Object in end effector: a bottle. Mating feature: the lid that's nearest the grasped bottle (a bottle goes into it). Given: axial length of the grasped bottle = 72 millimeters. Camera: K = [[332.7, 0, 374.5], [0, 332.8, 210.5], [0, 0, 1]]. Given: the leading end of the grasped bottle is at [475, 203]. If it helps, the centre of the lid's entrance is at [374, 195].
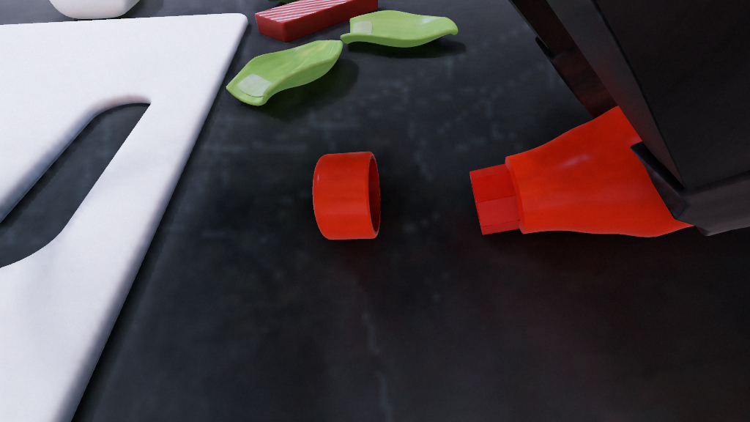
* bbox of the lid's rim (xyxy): [368, 157, 379, 231]
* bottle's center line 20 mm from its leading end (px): [564, 185]
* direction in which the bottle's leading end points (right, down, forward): [-0.94, 0.20, 0.27]
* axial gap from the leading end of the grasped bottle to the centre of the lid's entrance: 24 mm
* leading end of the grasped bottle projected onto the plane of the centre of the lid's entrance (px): [379, 207]
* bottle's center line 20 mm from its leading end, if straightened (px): [562, 199]

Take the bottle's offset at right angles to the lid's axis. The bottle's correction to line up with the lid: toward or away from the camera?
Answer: Toward

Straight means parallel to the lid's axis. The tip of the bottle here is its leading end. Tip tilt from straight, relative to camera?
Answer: 7° away from the camera.

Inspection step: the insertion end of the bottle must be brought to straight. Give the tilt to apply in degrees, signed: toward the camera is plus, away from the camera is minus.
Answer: 7°

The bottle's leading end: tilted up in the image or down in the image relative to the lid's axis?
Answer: down

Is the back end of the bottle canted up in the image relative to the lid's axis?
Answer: yes
